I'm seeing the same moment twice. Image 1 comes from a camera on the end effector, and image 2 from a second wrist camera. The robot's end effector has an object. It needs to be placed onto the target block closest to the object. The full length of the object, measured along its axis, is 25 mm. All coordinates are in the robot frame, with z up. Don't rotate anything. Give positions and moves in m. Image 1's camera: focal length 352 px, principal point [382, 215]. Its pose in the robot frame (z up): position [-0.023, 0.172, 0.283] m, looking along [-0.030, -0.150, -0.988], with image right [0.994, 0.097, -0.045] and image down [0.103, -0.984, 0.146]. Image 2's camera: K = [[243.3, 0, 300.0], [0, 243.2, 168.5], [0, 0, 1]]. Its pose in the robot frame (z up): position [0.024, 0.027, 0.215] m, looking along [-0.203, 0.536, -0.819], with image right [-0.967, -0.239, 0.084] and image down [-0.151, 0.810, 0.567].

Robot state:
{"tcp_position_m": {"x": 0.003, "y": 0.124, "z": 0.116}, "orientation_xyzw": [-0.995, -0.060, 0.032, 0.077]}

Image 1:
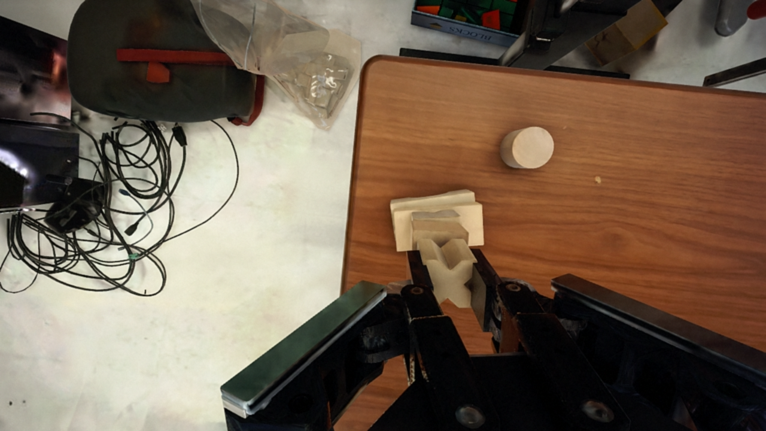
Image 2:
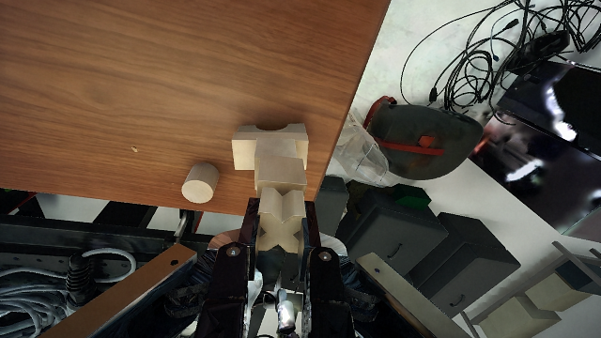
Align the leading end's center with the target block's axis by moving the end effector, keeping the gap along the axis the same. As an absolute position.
{"x": 0.003, "y": 0.124, "z": 0.116}

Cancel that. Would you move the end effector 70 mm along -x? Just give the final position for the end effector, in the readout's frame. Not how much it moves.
{"x": -0.067, "y": 0.124, "z": 0.116}

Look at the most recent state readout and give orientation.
[-0.995, -0.060, 0.032, 0.077]
